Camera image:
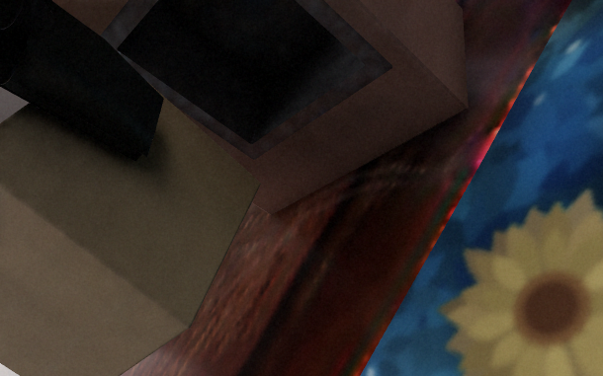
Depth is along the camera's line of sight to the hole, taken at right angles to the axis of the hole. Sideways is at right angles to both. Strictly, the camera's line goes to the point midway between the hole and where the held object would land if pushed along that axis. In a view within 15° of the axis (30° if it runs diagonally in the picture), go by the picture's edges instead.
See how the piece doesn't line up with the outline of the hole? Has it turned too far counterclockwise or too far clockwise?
counterclockwise
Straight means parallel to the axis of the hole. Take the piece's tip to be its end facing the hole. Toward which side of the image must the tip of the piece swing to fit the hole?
Left
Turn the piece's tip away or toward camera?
toward
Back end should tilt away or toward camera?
away
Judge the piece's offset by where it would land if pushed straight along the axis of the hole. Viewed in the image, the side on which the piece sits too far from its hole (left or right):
Left
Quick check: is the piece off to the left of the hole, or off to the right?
It's off to the left.
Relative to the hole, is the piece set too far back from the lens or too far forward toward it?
Too far back from the lens, 29 mm.
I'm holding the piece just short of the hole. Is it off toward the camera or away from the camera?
It's off away from the camera.
